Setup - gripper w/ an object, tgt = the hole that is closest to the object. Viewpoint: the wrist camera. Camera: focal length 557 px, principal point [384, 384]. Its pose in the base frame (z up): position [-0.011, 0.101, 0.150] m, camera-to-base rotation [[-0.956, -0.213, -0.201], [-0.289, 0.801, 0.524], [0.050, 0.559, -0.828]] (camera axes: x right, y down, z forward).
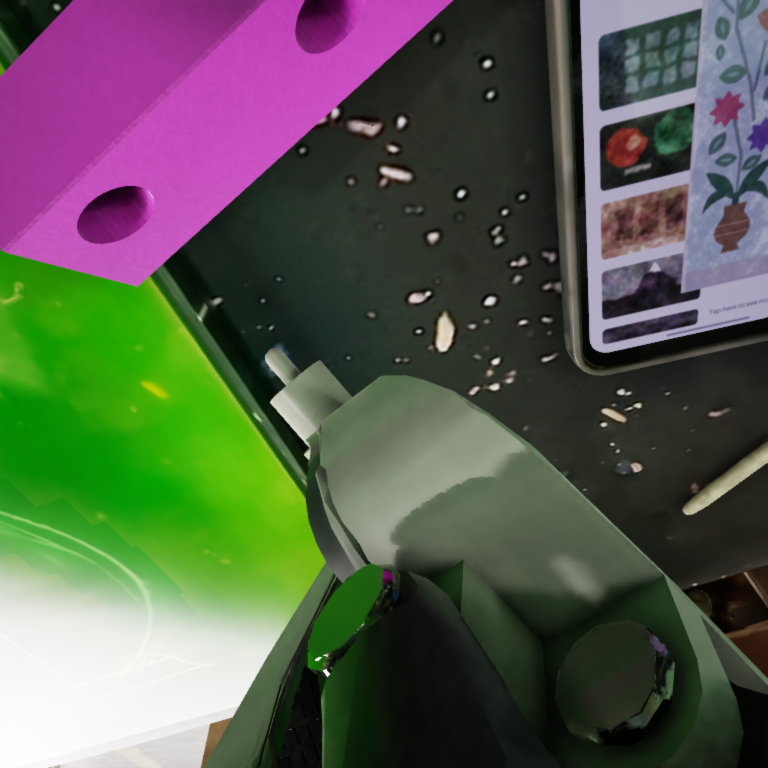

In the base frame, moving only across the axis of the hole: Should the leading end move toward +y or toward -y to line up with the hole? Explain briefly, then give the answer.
Move to the right ≈ -6.5 mm, along [-0.67, -0.61, -0.43]
Move further from the camera ≈ 5.4 mm, along [-0.17, 0.68, -0.71]
y: -6.5 × -0.61 + 5.4 × 0.68 = 7.6 mm
Final answer: +y
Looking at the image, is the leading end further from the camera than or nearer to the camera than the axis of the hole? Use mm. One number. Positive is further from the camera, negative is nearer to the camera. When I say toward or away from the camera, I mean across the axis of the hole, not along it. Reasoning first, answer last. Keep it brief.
Leading end at [268, 350], hole at [117, 215]
Gap along the axis ≈ 34.6 mm
Pushed straight in, it lands at [140, 177]
Its miss has a component of 21.5 px nearer to the camera
Scale that way ≈ 4.0 px/mm
Offset = 21.5 / 4.0 = 5.4 mm
Final answer: -5.4
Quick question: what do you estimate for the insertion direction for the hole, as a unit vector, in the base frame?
[0.72, -0.40, -0.56]
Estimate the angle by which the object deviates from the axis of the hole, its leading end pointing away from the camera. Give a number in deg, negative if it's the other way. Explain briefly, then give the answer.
If it were straight, the object would be seen about 74° from end-on
It's seen about 82° from end-on
Its tail end leans 82 - 74 = 8° further from the camera, so its leading end points nearer to the camera
Final answer: -8
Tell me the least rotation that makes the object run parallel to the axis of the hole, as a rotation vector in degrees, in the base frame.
[4, 8, 0]
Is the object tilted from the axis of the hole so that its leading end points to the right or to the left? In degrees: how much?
4 deg left
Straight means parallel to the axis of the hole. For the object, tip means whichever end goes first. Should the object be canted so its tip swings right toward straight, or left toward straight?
Right
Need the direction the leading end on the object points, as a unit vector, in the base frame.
[0.79, -0.44, -0.43]
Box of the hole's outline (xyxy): [76, 185, 154, 243]
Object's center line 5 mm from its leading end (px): [290, 375]
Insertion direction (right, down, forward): [-0.60, -0.79, 0.11]
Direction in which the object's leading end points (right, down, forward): [-0.65, -0.76, -0.04]
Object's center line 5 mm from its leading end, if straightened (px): [288, 376]
